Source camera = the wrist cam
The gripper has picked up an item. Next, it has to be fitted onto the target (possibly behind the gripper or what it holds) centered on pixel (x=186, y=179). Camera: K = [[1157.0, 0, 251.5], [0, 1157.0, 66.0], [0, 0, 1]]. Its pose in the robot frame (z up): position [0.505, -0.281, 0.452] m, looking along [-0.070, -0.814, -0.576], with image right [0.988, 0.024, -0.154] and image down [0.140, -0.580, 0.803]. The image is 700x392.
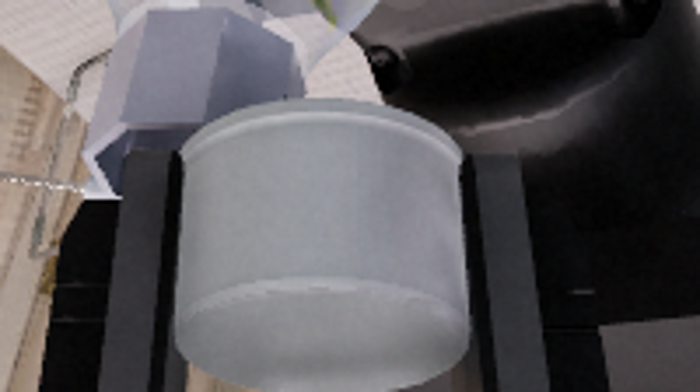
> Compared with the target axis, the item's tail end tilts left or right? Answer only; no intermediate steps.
right
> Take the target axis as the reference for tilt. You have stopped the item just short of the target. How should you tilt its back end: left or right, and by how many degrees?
Left, 7°
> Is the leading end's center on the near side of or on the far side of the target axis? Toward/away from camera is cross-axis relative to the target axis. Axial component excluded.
near side
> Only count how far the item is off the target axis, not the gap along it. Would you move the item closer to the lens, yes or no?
No
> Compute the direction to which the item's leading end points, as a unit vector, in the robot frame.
[-0.13, 0.02, -0.99]
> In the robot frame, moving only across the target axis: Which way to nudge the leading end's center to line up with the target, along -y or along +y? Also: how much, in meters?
0.011 m -y
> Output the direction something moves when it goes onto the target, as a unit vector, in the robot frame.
[0.00, 0.00, -1.00]
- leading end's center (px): (320, 174)
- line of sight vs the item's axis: 61 degrees
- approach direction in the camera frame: [0.15, -0.80, 0.58]
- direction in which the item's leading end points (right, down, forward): [0.03, -0.82, 0.56]
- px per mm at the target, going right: 7.8
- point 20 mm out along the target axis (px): (154, 325)
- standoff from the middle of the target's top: 0.003 m
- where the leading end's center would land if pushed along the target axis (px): (322, 155)
